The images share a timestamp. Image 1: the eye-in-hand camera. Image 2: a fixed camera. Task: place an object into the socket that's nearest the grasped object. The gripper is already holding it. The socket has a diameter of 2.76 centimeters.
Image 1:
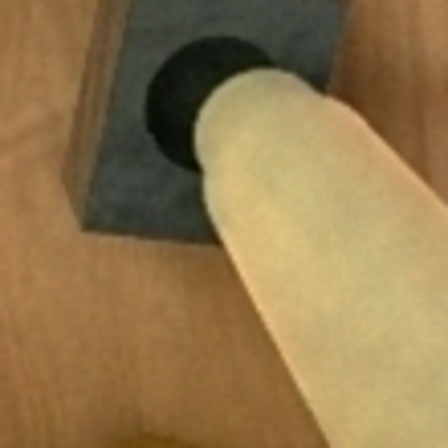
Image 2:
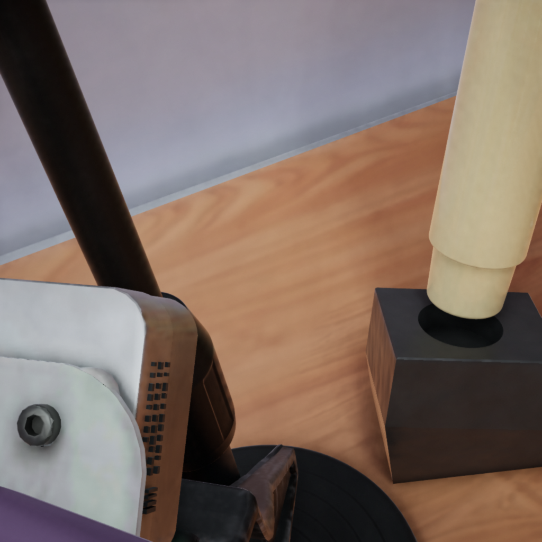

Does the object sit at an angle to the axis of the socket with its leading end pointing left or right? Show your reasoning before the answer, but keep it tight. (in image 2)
Leading end at (463,299)
50 mm back along its center line: (497,161)
If it were straight, that would be at (491,160)
The difference has a component of 5.8 px right
At about 3.34 px/mm, that's 5.8 / 3.34 = 1.7 mm
Its tail end leans asin(1.7 / 50) = 2° that way, so its leading end points left
Final answer: Left
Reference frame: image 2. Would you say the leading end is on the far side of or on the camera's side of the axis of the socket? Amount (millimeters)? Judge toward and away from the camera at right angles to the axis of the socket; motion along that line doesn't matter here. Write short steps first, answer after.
Image 2: leading end at (463,299), socket at (460,323)
Image 1: leading end at (258,130), socket at (215,105)
Let g be the gap along the axis, d the offset away from image 2's camera, and s the offset to the right in image 2
s ≈ -0.4 mm
In image 2 it looks 7.9 mm out along the axis: 0.86 g + 0.51 d = 7.9
In image 1 it looks 8.5 mm out along the axis: 0.43 g + 0.83 d + 0.35 s = 8.5
Solving: g = 4.3 mm, d = 8.2 mm
Final answer: Far side, 8.2 mm
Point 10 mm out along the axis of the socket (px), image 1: (230,124)
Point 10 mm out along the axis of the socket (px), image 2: (465,297)
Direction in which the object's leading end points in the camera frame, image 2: [-0.11, 0.86, 0.50]
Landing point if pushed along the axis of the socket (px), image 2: (461,311)
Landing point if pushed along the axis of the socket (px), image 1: (251,122)
